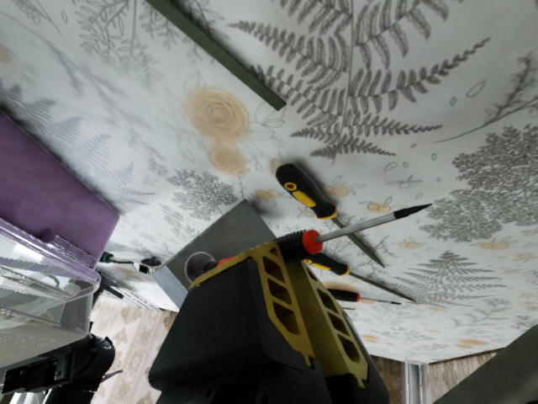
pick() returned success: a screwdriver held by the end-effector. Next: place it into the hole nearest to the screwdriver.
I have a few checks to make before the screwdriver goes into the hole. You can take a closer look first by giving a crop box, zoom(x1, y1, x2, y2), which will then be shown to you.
zoom(150, 230, 250, 330)
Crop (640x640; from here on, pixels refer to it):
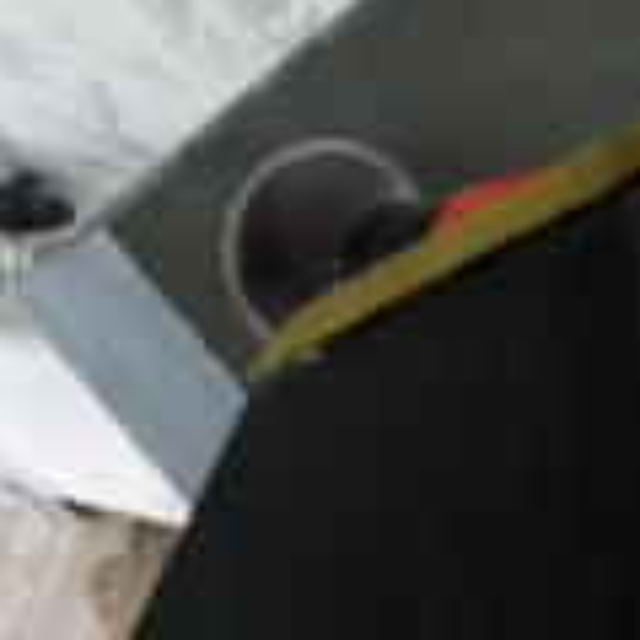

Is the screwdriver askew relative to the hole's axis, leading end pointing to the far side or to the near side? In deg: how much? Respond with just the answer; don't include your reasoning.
5° to the near side

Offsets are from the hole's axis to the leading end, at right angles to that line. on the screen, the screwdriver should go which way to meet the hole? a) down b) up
b

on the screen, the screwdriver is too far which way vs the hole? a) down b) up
a

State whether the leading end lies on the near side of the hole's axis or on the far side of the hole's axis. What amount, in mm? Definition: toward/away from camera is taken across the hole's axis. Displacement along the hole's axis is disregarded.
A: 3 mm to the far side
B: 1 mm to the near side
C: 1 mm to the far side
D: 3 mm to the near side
C

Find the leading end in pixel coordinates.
(397, 279)

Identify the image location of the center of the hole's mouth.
(332, 250)

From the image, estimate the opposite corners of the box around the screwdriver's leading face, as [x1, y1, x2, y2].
[327, 203, 463, 357]

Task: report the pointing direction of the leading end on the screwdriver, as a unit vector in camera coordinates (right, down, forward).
[-0.62, 0.32, 0.71]

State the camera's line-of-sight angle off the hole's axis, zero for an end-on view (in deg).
23

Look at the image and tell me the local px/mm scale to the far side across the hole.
8.9
